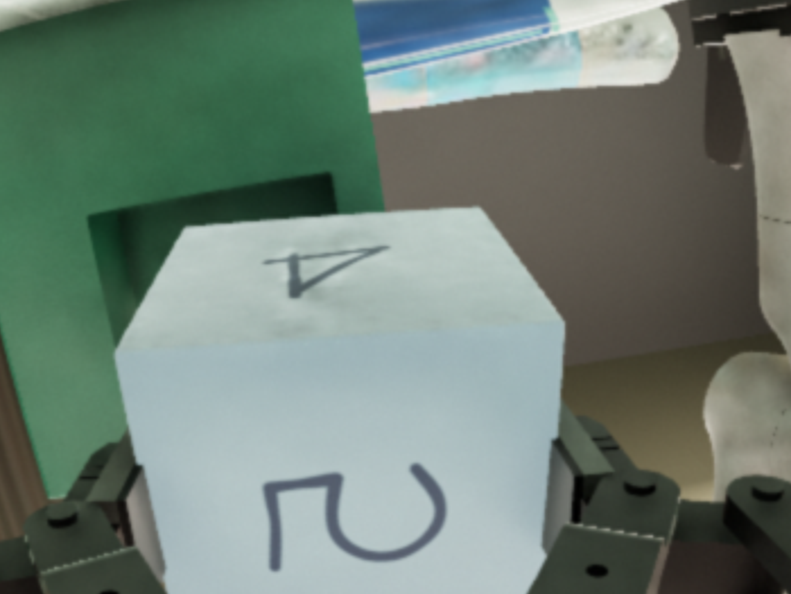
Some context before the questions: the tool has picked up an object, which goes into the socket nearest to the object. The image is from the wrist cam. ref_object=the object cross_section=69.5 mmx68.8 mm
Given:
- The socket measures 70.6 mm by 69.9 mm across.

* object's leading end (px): (341, 350)
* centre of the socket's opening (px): (228, 312)
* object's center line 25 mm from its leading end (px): (344, 397)
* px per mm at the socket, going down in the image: 3.4
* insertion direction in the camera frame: [-0.01, -0.29, 0.96]
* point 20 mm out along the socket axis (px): (219, 331)
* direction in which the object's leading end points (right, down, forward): [-0.01, -0.41, 0.91]
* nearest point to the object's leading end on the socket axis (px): (213, 345)
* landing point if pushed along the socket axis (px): (338, 316)

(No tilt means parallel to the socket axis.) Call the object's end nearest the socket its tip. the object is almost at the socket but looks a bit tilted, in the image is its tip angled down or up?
its tip is angled up.

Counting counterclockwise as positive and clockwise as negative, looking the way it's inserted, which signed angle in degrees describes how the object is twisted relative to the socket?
-5°

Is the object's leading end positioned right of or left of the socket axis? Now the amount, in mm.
right, 32 mm
